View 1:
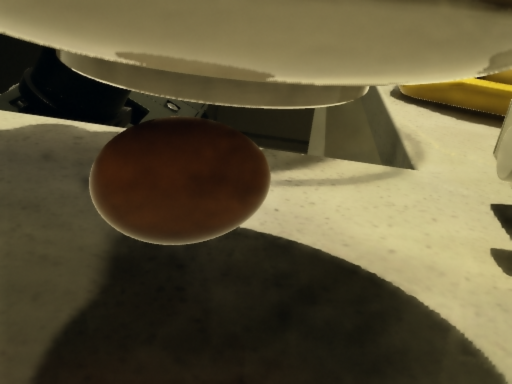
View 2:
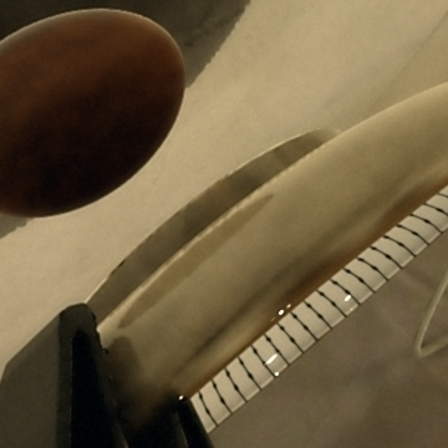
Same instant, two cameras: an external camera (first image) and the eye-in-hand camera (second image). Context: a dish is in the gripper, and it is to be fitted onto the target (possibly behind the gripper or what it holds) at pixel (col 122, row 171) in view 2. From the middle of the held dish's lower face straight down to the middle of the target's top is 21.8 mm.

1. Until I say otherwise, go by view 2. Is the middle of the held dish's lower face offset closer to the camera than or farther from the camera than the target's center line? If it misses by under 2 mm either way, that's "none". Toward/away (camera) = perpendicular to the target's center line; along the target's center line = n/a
farther
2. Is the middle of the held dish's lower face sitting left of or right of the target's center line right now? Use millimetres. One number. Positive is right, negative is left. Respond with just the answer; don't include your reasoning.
2.8
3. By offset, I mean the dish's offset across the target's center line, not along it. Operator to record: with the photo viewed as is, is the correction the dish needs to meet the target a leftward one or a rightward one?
Leftward
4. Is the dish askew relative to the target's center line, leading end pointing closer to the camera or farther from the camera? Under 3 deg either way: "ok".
ok
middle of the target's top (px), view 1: (190, 122)
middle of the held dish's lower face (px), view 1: (216, 67)
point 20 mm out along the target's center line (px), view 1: (195, 61)
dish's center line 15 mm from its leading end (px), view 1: (221, 14)
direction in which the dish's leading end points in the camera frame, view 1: [-0.12, 0.92, 0.37]
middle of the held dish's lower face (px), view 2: (201, 248)
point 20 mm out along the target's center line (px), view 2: (177, 238)
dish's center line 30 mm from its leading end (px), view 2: (283, 346)
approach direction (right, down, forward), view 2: [-0.63, -0.74, 0.22]
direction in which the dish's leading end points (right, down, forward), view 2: [-0.63, -0.74, 0.22]
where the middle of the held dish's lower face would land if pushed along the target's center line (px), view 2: (145, 180)
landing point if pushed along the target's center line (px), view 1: (209, 139)
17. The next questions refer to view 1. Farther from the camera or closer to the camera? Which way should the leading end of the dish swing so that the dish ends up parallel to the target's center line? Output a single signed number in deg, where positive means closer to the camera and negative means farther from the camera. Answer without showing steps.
0.1
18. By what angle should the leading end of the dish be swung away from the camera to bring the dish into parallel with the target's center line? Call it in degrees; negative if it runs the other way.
-0.1
